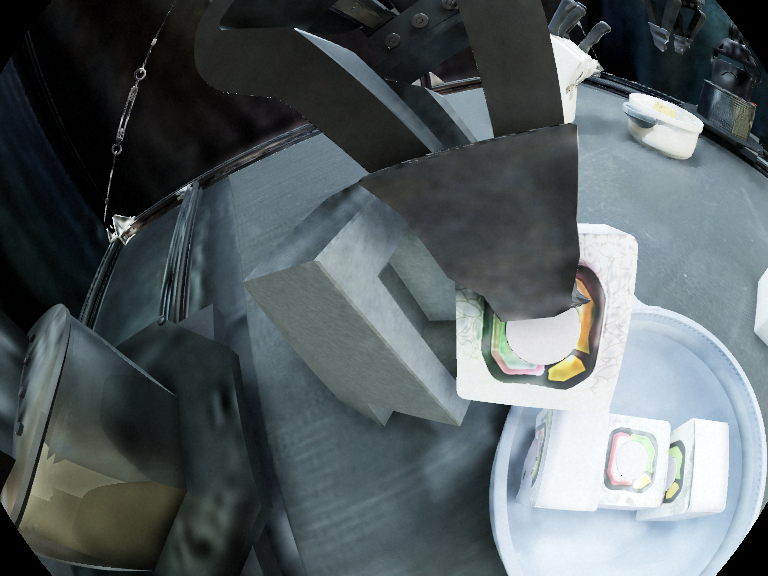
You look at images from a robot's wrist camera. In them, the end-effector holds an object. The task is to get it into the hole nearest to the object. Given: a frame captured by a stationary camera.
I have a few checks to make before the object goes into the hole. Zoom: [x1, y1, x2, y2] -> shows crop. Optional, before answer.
[250, 110, 610, 470]
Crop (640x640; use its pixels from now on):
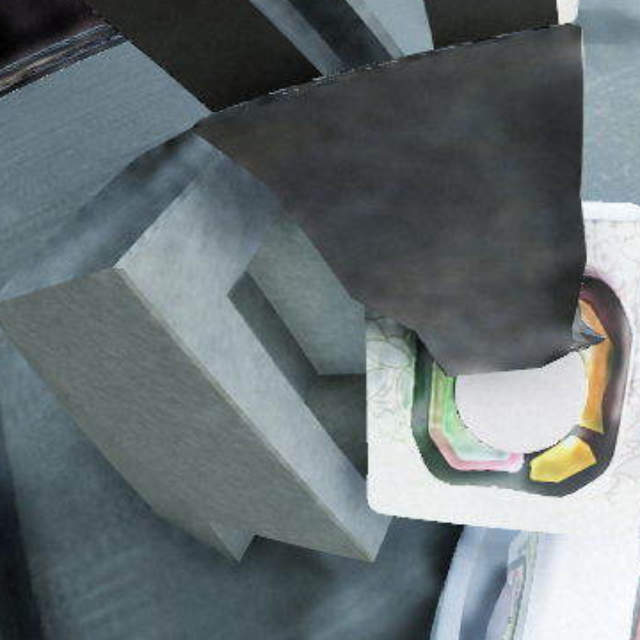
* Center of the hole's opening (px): (344, 342)
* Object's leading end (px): (386, 351)
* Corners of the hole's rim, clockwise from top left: (309, 178), (417, 370), (370, 490), (224, 297)
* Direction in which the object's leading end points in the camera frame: [-0.88, -0.03, 0.48]
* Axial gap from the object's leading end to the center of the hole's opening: 6.4 mm
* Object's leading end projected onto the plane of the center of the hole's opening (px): (348, 352)
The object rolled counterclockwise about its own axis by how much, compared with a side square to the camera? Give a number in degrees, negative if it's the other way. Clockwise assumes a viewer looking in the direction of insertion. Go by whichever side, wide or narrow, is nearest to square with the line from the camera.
+20.3
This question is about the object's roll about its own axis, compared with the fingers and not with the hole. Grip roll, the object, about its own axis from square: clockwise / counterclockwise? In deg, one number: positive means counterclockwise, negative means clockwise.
-5.9
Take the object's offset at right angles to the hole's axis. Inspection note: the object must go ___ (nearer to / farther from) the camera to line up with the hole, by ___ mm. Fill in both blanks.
Nearer to, 0.9 mm
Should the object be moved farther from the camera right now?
No
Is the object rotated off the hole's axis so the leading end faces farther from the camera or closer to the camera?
Closer
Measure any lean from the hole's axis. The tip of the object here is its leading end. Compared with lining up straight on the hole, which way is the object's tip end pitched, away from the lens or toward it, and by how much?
Toward the lens, 16.9°
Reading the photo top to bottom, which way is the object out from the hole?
Toward the bottom
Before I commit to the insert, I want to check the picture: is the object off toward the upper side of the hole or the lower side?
It's off toward the lower side in the picture.
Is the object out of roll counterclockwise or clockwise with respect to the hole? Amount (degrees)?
Clockwise, 28.0°
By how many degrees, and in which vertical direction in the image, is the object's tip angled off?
6.1° up
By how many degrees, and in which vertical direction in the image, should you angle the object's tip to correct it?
6.1° down
